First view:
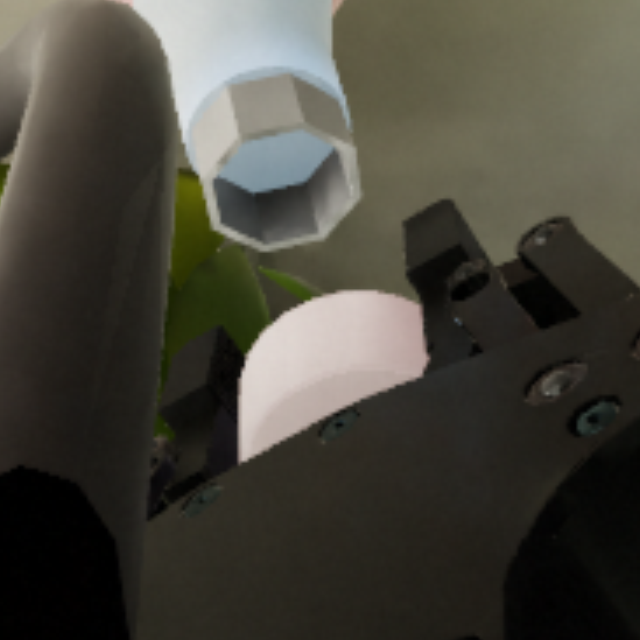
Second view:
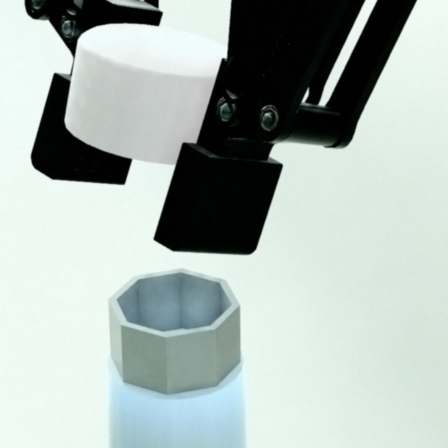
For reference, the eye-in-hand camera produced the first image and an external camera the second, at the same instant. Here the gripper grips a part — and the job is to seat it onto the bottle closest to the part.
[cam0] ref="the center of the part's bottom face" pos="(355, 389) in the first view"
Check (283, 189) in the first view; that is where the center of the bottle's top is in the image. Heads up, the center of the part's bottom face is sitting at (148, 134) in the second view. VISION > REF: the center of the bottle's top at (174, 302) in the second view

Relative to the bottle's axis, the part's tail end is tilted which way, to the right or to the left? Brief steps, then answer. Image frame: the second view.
Leading end at (148, 134)
10 mm back along its center line: (157, 81)
If it were straight, that would be at (146, 83)
The difference has a component of 11.1 px to the right
At about 5.7 px/mm, that's 11.1 / 5.7 = 1.9 mm
Its tail end leans asin(1.9 / 10) = 11° that way, so its leading end points to the left
Final answer: Right
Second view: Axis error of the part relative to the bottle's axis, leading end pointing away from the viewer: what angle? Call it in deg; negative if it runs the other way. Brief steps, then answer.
If it were straight, the part would be seen about 63° from end-on
It's seen about 72° from end-on
Its tail end leans 72 - 63 = 9° away from the viewer, so its leading end points toward the viewer
Final answer: -9
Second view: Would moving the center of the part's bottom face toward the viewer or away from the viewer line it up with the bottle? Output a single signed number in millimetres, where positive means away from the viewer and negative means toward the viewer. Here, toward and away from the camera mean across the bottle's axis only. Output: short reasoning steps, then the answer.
The second view: leading end at (148, 134), bottle at (174, 302)
The first view: leading end at (355, 389), bottle at (283, 189)
Let g be the gap along the axis, d the offset away from the second view's camera, and s the offset to the right in the second view
s ≈ -3.8 mm
In the second view it looks 29.9 mm out along the axis: 0.85 g + 0.52 d = 29.9
In the first view it looks 2.4 mm across the axis (right is positive): -0.95 d + 0.3 s = 2.4
Solving: g = 37.5 mm, d = -3.7 mm
Final answer: 3.7
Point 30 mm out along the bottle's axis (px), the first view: (320, 330)
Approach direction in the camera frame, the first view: [-0.22, -0.62, 0.75]
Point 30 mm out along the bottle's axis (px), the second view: (170, 160)
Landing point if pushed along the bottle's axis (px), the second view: (154, 313)
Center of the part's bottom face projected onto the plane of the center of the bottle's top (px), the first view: (305, 208)
